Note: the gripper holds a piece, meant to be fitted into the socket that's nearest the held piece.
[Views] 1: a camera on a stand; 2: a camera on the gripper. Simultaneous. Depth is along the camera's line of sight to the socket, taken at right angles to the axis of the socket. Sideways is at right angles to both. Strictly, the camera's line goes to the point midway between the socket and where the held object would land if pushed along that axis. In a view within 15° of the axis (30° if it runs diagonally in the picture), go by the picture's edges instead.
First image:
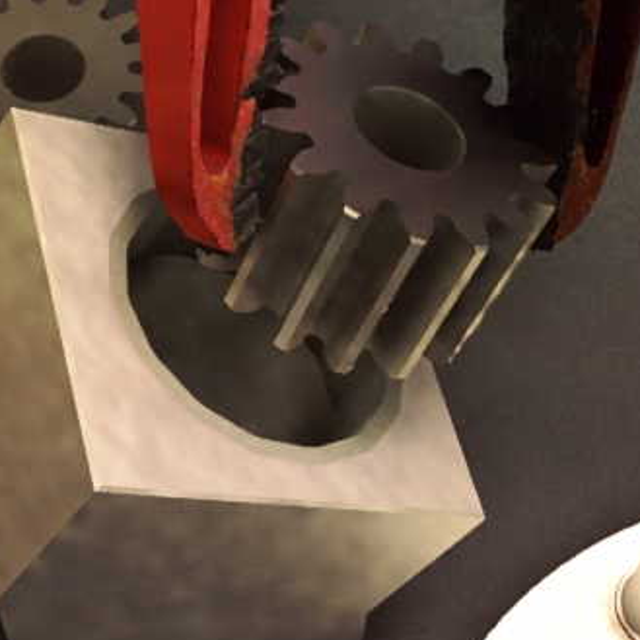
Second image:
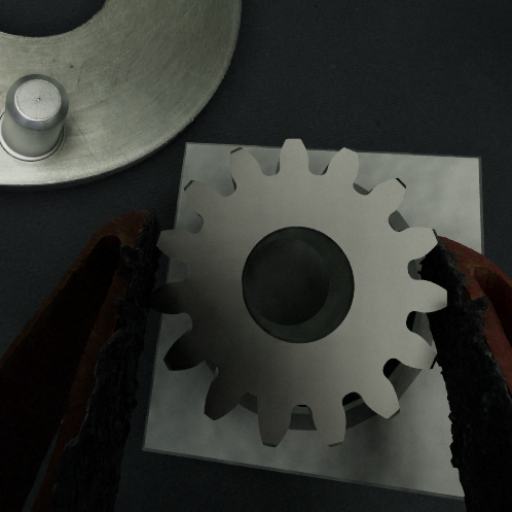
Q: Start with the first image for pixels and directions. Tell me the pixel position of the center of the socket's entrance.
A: (260, 315)
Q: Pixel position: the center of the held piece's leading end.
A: (335, 262)
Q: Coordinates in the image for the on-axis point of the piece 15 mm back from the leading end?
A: (378, 184)
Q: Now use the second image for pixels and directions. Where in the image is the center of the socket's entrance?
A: (309, 294)
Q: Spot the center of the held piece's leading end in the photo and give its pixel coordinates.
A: (287, 281)
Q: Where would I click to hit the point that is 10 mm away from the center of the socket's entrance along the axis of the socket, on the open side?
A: (306, 289)
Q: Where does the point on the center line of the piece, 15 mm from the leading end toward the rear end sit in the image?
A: (292, 282)
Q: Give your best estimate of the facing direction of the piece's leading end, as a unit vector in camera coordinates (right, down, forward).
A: [0.02, 0.25, 0.97]
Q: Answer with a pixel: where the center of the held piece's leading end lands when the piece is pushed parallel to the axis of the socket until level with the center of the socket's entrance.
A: (294, 289)
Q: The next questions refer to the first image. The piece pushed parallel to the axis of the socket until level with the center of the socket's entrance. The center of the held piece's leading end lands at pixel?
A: (280, 322)
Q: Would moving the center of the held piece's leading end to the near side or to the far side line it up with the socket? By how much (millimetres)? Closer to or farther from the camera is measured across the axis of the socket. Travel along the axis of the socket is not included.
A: 2 mm to the near side
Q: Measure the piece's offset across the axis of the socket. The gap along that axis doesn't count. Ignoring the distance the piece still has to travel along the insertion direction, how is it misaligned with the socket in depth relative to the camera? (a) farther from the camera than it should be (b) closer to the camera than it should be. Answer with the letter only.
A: a
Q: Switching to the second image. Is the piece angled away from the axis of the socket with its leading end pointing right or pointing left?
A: Left
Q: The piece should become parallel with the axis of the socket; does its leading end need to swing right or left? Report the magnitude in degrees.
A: 9° right
